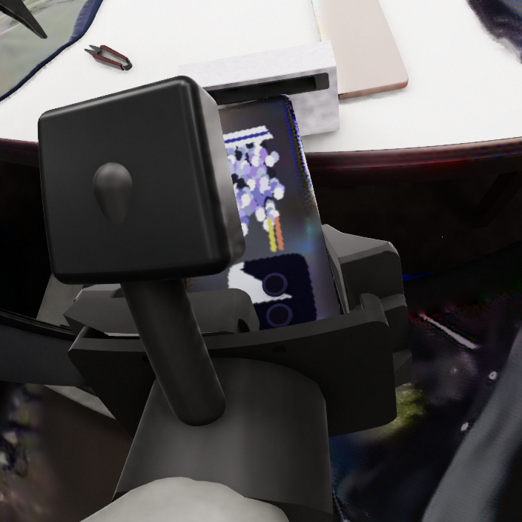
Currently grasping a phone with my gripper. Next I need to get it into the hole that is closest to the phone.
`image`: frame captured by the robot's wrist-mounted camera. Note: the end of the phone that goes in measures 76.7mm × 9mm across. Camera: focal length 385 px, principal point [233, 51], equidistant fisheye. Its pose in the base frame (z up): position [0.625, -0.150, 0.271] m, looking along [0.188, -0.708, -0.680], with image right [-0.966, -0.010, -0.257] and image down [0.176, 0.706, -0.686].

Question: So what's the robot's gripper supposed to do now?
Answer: Swing the phone's rear end 6° left and 4° away from the camera, pivoting on its leading end. Move the phone 14 mm right and 10 mm towards the camera. Then slide it straight in.
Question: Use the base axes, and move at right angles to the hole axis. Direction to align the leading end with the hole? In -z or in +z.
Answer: +z
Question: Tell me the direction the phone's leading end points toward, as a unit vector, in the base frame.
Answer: [0.11, -0.99, -0.05]
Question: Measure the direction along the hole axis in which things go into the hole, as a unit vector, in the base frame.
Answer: [0.00, -1.00, 0.00]
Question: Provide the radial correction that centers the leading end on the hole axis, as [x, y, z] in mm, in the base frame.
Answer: [-15.9, 0.0, 6.8]
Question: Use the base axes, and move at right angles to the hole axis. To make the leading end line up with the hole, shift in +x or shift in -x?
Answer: -x
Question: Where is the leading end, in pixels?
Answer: [237, 108]
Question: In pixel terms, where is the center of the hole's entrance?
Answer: [256, 91]
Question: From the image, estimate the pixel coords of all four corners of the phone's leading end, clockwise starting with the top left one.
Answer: [186, 115], [286, 92], [288, 100], [190, 123]
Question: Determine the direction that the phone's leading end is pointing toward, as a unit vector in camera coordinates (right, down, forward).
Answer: [-0.08, -0.65, 0.76]
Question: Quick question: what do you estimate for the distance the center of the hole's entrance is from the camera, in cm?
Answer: 26.8 cm
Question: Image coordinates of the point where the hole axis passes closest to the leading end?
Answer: [257, 99]
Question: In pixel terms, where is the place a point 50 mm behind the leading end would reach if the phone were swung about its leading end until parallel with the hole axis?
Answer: [236, 171]
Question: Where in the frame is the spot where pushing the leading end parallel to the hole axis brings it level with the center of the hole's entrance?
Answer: [237, 101]
